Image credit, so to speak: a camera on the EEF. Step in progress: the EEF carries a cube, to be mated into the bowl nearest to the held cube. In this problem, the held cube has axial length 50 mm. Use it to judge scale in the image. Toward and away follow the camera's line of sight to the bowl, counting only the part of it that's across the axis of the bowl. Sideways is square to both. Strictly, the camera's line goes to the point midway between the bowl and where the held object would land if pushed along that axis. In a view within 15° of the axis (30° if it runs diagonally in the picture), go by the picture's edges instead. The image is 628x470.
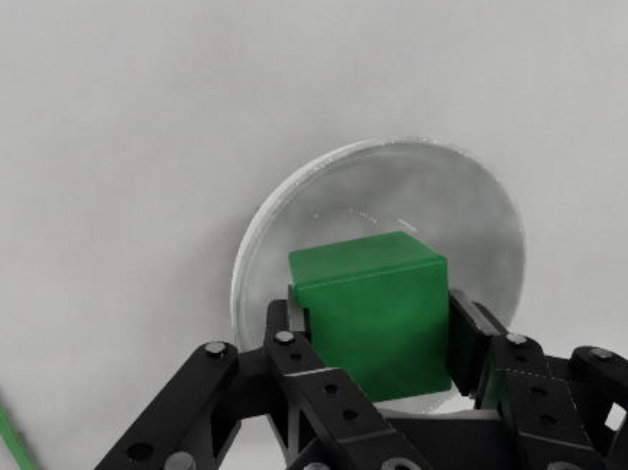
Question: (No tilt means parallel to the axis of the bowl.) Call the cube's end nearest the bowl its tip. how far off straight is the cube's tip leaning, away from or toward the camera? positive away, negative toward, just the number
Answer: +12°
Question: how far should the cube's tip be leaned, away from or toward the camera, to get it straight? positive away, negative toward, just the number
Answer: -12°
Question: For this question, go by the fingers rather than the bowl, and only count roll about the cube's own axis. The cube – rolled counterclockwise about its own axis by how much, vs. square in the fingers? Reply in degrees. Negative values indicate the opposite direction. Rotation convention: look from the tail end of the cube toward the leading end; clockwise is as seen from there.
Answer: +11
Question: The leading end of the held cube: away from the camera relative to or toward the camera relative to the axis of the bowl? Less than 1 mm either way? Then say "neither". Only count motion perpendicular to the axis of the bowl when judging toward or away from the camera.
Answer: Toward
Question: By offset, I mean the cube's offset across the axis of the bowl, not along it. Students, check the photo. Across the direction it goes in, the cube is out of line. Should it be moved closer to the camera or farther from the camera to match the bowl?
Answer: Farther
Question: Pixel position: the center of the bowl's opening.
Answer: [386, 308]
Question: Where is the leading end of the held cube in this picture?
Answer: [351, 295]
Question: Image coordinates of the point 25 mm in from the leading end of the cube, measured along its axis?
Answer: [363, 314]
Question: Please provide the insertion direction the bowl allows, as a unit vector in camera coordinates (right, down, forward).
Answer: [-0.23, -0.42, 0.88]
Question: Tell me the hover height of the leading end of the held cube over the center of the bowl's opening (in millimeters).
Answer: 12.0
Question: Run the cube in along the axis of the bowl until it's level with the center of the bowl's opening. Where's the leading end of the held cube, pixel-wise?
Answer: [341, 286]
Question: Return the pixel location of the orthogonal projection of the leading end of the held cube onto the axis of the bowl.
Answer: [398, 317]
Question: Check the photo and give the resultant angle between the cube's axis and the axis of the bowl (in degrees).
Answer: 14
